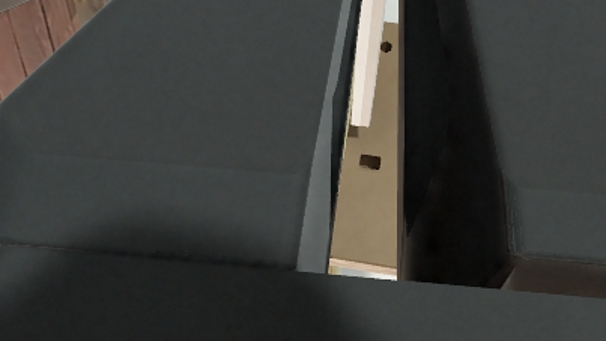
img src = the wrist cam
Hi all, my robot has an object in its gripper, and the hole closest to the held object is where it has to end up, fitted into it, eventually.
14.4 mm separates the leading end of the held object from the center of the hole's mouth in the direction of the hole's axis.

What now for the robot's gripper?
Swing the object's rear end 3° toward the camera, pivoting on its leading end. Turn it 3° counterclockwise, as seen from its rear end. Move the object 4.6 mm right and 7.4 mm toward the camera. Then push it straight in.
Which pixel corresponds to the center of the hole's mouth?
(370, 162)
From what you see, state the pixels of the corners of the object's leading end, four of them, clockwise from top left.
(352, 114), (370, 117), (368, 128), (350, 124)
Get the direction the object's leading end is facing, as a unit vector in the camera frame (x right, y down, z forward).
[0.05, 0.41, 0.91]
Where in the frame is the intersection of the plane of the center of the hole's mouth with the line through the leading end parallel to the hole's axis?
(358, 136)
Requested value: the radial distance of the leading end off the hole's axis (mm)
8.7 mm
